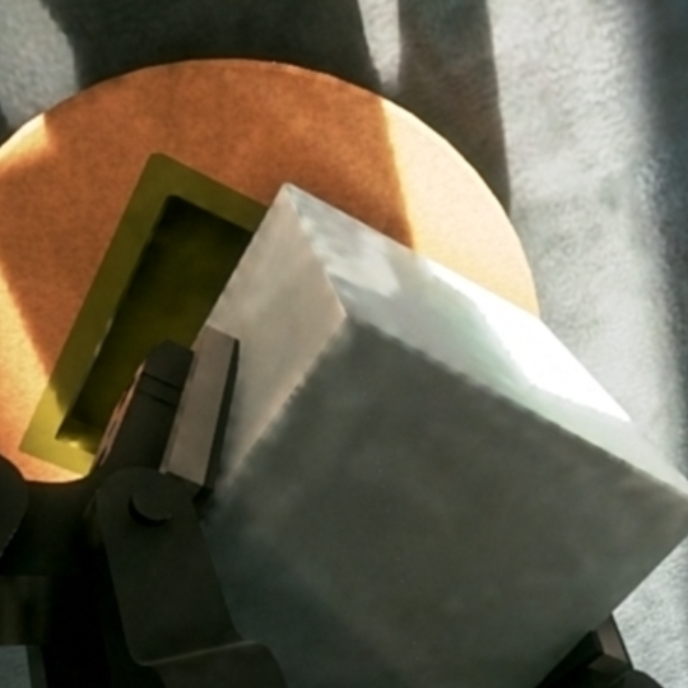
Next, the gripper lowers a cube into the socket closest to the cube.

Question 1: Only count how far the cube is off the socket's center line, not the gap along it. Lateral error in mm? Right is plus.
24.9 mm

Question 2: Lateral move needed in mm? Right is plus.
-24.9 mm

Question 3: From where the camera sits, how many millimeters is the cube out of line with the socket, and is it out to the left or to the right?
24.9 mm, to the right

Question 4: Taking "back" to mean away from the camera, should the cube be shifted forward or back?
back

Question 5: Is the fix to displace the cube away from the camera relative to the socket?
Yes

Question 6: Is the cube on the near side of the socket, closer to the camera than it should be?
Yes

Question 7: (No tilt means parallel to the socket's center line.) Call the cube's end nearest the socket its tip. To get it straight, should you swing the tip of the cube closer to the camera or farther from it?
farther

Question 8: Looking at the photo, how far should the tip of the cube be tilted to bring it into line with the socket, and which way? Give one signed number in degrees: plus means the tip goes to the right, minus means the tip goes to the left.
2°

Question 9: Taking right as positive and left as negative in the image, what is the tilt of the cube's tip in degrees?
-2°

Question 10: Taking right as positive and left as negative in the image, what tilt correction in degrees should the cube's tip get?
2°

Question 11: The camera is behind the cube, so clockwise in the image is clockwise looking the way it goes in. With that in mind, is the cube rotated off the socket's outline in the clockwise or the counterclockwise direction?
It's rotated off in the clockwise direction.

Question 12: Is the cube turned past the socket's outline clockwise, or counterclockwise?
clockwise

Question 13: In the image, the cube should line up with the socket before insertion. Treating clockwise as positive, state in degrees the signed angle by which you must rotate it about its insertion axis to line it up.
-2°
